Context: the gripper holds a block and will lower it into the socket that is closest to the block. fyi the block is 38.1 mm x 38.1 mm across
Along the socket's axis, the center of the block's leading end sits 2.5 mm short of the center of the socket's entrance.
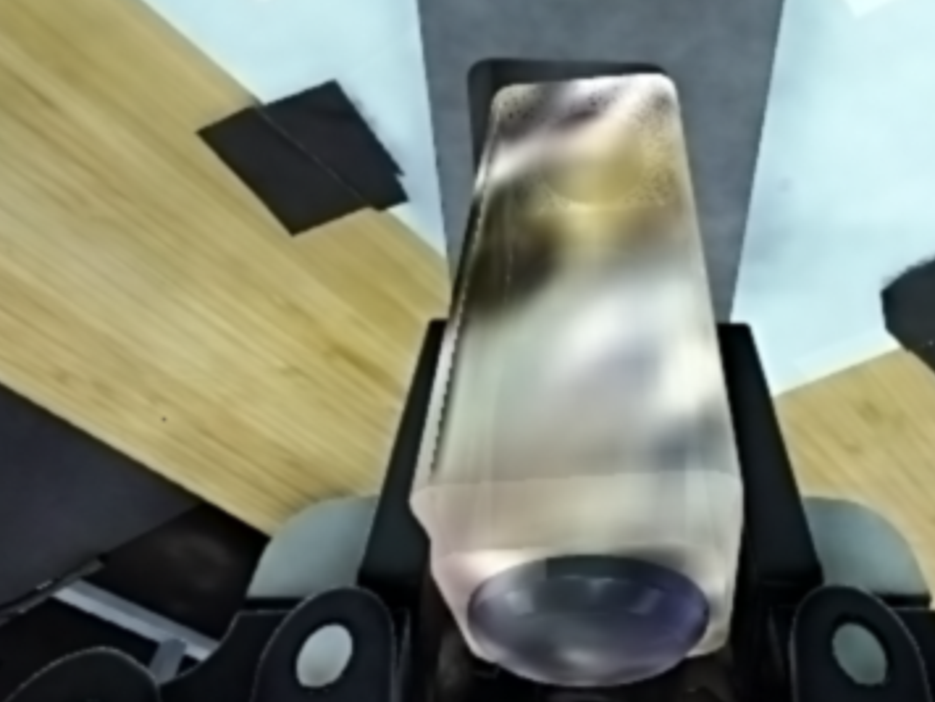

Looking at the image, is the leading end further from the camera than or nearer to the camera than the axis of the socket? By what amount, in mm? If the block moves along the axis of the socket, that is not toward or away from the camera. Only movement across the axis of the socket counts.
nearer, 1.3 mm

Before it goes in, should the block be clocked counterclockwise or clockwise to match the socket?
clockwise

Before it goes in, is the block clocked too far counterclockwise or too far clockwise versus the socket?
counterclockwise

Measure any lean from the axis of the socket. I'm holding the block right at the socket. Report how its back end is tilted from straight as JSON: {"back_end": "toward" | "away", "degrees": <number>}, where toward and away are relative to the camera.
{"back_end": "away", "degrees": 2}

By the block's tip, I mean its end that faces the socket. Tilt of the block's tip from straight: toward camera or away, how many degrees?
Toward, 2°

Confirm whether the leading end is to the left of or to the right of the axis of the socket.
right

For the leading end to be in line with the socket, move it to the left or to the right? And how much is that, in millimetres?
left, 5.2 mm

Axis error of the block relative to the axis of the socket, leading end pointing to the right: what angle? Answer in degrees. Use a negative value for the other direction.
-2

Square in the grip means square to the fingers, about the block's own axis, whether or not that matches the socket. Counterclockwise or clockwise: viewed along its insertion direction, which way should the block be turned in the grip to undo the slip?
It should be turned clockwise in the grip.

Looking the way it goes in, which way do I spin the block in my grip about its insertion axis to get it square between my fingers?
Clockwise

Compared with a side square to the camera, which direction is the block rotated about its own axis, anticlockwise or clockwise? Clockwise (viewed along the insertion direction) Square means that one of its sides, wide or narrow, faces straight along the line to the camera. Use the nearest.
anticlockwise

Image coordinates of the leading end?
(591, 146)

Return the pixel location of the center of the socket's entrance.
(568, 141)

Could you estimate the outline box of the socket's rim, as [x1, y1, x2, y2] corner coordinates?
[464, 57, 672, 215]

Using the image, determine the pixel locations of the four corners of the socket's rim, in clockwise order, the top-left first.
(464, 57), (672, 63), (659, 215), (477, 209)

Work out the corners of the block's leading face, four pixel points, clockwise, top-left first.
(489, 84), (674, 68), (682, 201), (519, 214)

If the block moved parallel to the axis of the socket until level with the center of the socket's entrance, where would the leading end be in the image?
(591, 138)
